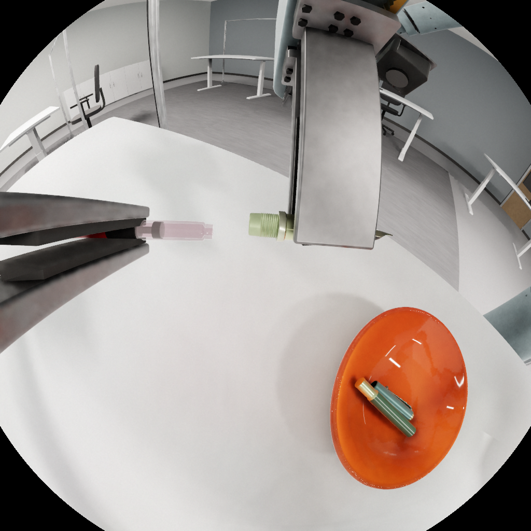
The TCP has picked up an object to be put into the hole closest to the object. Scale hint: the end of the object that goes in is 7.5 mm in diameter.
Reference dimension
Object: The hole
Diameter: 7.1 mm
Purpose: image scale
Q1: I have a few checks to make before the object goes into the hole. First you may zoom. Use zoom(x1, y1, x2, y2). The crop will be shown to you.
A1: zoom(110, 150, 280, 320)
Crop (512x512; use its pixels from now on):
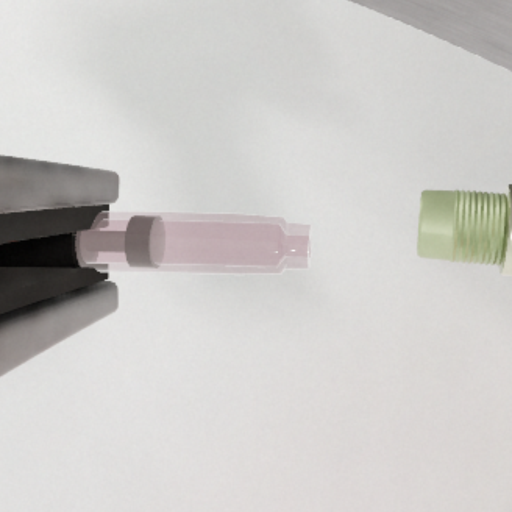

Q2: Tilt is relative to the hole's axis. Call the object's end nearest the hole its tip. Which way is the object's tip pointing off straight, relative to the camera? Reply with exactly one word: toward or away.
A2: away

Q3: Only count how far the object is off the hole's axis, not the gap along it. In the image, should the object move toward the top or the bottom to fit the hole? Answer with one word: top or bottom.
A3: top

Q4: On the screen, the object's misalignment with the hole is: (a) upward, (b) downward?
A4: (b) downward

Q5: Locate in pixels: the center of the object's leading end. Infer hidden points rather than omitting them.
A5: (310, 246)

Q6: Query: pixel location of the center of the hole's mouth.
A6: (419, 223)

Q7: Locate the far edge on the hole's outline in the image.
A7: (420, 224)

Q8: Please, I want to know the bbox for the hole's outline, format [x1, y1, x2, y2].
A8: [417, 194, 421, 252]

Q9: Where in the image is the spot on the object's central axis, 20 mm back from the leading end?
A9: (155, 242)

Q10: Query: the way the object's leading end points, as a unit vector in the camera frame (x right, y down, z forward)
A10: [0.99, 0.04, 0.16]

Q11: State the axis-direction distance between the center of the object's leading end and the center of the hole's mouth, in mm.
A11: 13.2

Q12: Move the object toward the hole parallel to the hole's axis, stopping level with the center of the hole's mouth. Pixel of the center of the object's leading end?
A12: (417, 252)

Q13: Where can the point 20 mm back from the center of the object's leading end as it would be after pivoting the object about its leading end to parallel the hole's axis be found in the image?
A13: (161, 241)

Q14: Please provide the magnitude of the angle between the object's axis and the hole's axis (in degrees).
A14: 6
